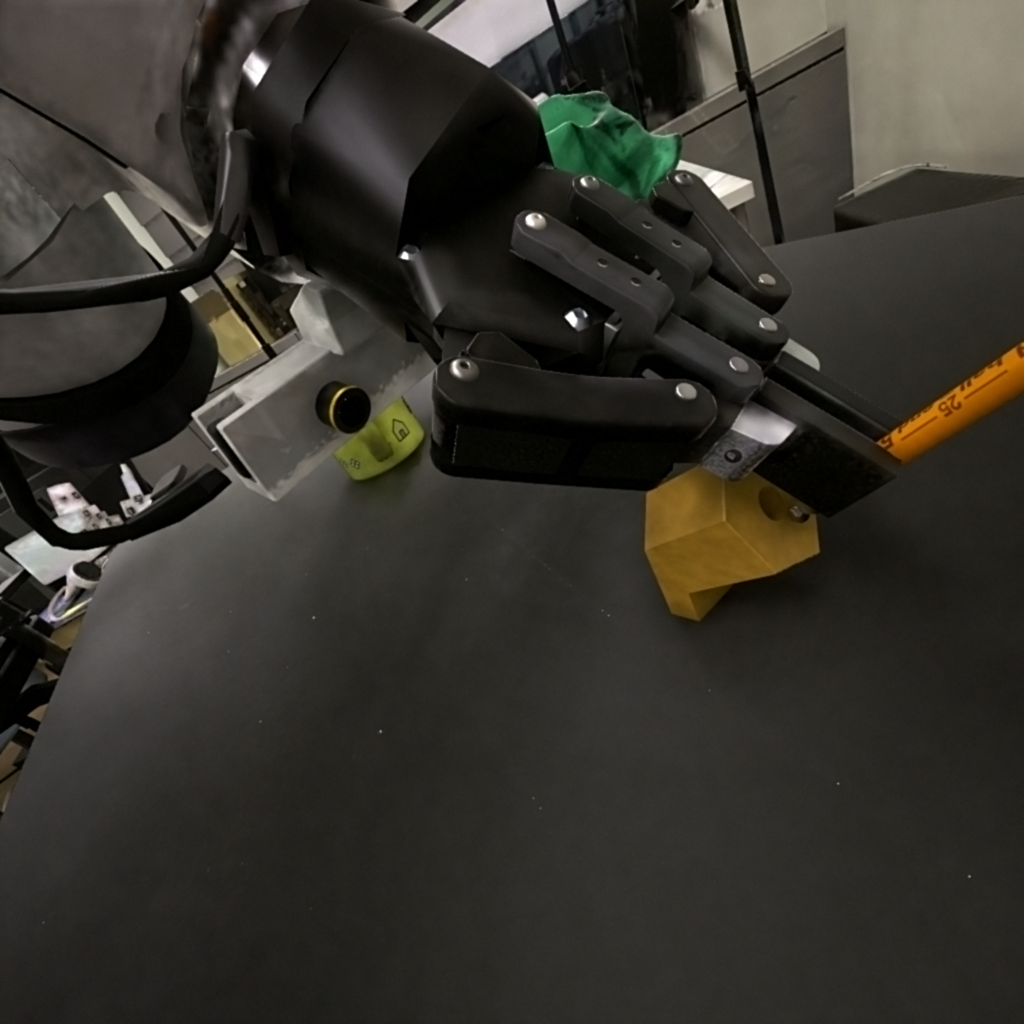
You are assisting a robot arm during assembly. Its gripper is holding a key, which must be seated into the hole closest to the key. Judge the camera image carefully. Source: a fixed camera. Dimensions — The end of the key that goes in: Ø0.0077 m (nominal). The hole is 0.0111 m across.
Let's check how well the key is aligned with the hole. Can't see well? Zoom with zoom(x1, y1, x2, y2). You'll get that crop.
zoom(710, 450, 840, 580)
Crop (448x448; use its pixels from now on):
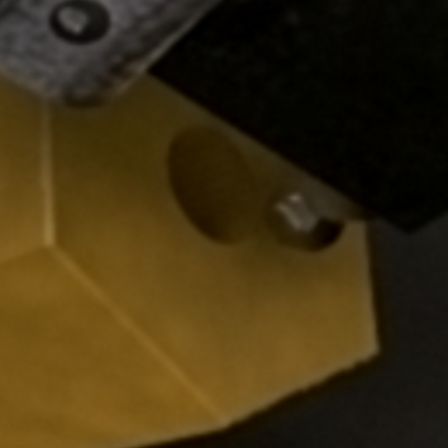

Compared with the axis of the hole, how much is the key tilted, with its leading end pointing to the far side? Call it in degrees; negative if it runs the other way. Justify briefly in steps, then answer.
If it were straight, the key would be seen about 56° from end-on
It's seen about 50° from end-on
Its back end leans 56 - 50 = 6° to the near side, so its leading end points to the far side
Answer: 6

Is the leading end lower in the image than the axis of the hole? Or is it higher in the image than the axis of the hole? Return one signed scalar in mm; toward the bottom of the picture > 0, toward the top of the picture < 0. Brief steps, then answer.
Leading end at [287, 226], hole at [214, 184]
Gap along the axis ≈ 2.5 mm
Pushed straight in, it lands at [261, 235]
Its miss has a component of 63.6 px toward the bottom of the picture
Scale that way ≈ 11.65 px/mm
Offset = 63.6 / 11.65 = 5.5 mm
Answer: 5.5

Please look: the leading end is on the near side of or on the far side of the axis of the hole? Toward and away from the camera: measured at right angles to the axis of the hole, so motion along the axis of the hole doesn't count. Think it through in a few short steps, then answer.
Leading end at [287, 226], hole at [214, 184]
Gap along the axis ≈ 2.5 mm
Pushed straight in, it lands at [261, 235]
Its miss has a component of 22.2 px to the far side
Scale that way ≈ 7.35 px/mm
Offset = 22.2 / 7.35 = 3.0 mm
Answer: far side

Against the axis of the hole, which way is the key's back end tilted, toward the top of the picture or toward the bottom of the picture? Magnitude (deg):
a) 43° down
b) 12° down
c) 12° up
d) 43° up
c

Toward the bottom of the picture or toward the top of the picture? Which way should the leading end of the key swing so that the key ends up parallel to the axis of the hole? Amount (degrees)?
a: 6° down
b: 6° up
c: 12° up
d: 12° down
c

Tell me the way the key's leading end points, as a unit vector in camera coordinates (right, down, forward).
[-0.21, 0.46, 0.86]

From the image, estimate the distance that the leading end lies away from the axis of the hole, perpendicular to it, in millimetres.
6.2
